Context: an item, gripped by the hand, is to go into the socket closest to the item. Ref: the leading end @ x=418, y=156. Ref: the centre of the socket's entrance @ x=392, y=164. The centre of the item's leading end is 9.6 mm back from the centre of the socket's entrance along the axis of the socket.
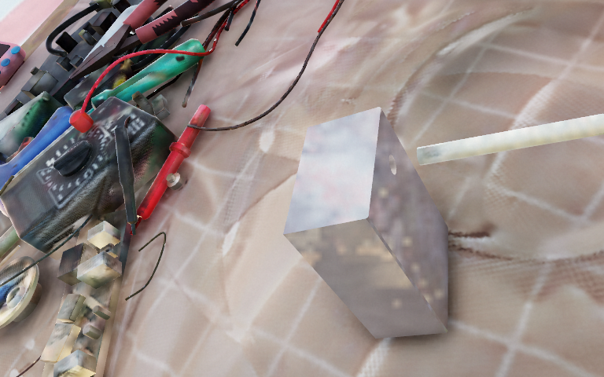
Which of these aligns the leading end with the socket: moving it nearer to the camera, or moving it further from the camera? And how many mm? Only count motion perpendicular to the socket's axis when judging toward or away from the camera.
0.0 mm
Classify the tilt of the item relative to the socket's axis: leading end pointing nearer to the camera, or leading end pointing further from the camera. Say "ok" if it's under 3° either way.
Nearer
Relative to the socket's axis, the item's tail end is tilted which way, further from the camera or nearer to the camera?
Further
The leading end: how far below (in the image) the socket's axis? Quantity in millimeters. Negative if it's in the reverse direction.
-0.6
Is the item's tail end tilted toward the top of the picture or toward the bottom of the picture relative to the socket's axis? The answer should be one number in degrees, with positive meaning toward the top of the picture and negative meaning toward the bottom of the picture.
-2
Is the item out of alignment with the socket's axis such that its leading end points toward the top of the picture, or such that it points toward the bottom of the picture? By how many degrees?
2° up
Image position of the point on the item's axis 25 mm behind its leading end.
x=494, y=141
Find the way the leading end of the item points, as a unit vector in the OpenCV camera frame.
[-0.91, 0.18, 0.38]
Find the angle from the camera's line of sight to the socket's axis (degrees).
72
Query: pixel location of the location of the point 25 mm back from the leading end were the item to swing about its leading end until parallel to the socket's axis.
x=493, y=138
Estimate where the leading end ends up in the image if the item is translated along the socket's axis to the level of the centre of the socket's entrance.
x=392, y=162
